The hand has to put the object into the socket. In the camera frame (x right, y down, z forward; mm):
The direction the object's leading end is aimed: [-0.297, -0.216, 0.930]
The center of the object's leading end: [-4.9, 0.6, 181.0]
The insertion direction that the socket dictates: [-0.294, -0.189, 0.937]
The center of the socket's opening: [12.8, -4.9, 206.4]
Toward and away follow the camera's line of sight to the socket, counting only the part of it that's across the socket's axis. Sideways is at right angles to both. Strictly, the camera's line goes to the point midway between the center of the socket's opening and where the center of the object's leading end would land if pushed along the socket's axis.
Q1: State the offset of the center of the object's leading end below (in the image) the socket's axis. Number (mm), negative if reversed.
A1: 13
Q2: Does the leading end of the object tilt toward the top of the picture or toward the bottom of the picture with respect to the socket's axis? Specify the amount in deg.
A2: Up, 1°
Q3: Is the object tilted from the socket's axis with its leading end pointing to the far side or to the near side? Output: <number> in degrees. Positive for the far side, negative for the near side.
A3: -1
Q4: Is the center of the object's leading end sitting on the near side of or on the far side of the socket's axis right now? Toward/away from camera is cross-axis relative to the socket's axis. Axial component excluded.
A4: Near side
